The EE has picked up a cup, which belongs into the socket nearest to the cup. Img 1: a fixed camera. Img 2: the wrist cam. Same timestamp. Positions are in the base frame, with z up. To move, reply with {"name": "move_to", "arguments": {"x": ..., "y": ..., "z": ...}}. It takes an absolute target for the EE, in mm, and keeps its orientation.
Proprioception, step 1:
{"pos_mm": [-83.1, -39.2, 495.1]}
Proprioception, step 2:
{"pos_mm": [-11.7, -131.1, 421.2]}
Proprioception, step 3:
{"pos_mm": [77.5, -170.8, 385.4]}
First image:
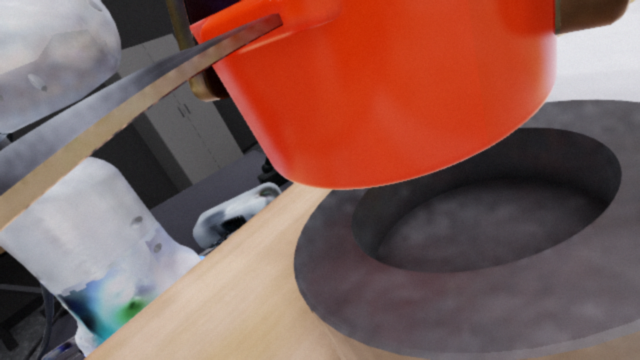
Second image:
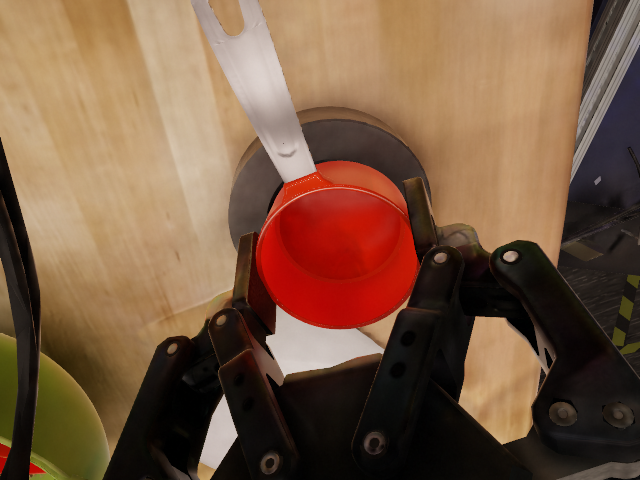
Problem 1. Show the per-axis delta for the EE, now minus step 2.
[89.2, -39.7, -35.8]
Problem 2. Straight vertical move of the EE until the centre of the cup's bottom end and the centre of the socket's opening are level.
{"name": "move_to", "arguments": {"x": 77.5, "y": -170.8, "z": 356.3}}
